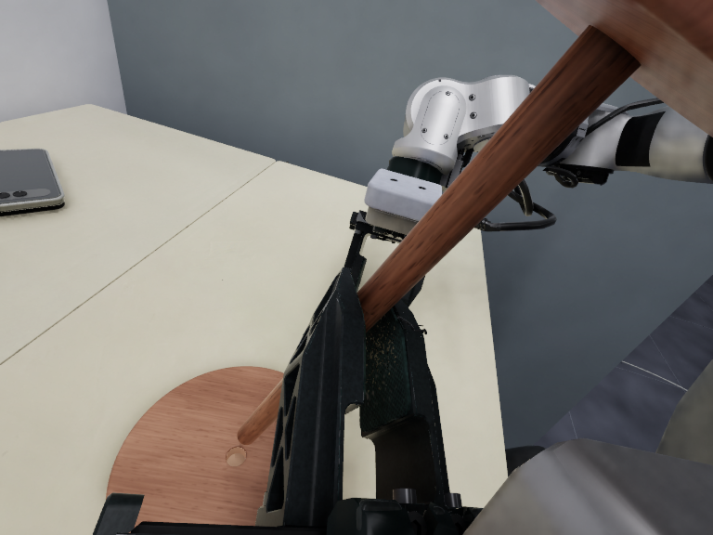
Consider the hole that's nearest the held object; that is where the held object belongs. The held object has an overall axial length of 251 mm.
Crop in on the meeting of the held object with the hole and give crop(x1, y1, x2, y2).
crop(180, 360, 300, 480)
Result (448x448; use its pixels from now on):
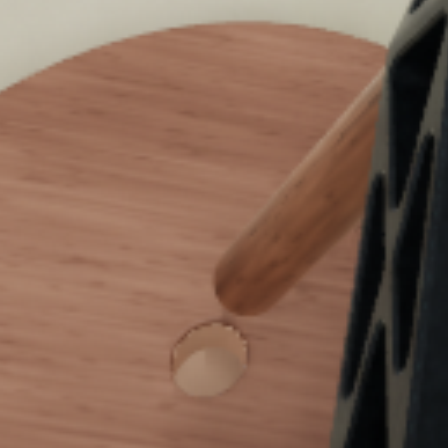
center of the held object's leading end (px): (249, 278)
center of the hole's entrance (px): (209, 357)
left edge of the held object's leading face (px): (211, 280)
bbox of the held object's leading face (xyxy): [212, 240, 285, 318]
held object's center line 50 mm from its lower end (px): (351, 171)
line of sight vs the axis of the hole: 24.2°
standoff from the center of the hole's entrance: 33.1 mm
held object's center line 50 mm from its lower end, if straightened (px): (256, 102)
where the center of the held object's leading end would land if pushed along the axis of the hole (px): (245, 370)
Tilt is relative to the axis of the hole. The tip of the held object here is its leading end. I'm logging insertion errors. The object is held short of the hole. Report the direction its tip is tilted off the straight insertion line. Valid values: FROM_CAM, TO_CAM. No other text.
FROM_CAM
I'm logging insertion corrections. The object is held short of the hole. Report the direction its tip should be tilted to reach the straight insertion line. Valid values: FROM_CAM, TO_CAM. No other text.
TO_CAM
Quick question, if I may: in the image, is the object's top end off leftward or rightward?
It is off 14.9° rightward.
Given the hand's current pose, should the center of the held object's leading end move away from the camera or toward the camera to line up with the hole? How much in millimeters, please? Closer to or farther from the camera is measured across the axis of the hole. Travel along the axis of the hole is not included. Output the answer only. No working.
away, 3.1 mm
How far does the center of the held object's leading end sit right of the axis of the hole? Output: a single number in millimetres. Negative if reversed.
6.2
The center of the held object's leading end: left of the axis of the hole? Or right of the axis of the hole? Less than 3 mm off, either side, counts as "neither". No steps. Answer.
right
